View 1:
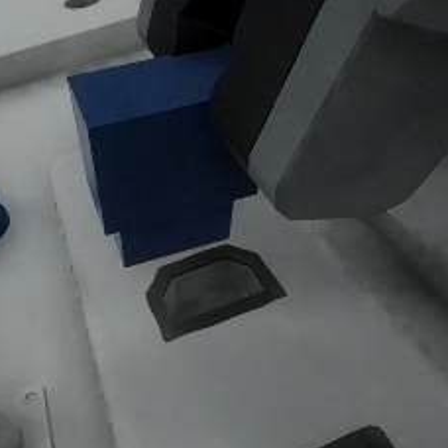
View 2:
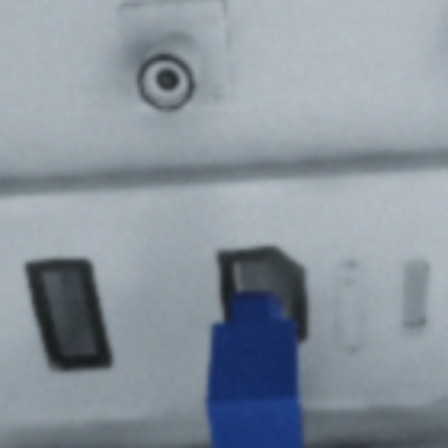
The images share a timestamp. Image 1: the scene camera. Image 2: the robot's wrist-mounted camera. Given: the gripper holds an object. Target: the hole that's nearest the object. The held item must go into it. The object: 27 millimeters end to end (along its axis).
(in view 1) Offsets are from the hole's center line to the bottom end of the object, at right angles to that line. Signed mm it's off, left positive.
6 mm
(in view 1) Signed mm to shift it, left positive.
-6 mm
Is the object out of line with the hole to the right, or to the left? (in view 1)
left
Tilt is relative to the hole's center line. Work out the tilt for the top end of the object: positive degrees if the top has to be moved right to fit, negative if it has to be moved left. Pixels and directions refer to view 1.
-5.2°
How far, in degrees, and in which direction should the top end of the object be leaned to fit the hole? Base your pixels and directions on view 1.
5.2° to the left
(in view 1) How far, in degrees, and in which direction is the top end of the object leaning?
5.2° to the right
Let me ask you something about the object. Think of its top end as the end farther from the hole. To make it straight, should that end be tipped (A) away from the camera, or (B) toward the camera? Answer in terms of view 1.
B
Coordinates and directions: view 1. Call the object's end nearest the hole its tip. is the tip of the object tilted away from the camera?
no
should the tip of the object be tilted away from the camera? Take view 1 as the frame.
yes
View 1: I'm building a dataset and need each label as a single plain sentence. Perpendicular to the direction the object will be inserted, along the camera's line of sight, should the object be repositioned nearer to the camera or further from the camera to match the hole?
It should be repositioned further from the camera.
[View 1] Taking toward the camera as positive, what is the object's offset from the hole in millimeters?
2 mm
